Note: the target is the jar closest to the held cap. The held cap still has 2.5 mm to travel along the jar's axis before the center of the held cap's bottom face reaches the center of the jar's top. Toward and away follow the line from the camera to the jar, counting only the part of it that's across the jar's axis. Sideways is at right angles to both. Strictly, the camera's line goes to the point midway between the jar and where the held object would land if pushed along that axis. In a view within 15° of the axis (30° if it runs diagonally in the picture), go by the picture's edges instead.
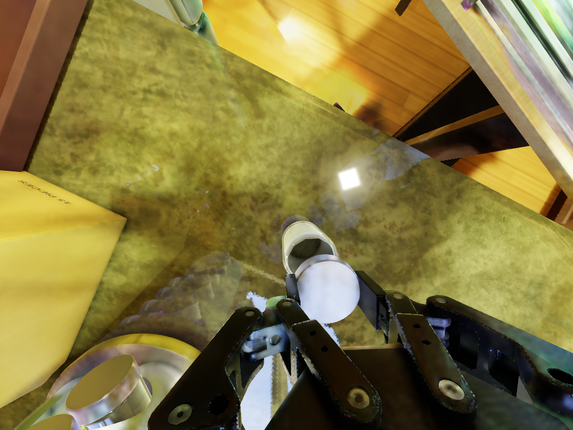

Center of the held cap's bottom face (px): (323, 284)
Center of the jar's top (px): (312, 262)
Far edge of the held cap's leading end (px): (337, 311)
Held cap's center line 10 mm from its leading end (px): (326, 290)
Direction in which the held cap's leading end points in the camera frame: [-0.03, -0.09, 1.00]
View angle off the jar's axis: 19 degrees
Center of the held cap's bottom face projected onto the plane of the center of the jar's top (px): (323, 283)
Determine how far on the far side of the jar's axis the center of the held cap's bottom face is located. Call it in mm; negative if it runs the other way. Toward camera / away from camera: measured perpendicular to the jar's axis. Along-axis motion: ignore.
17
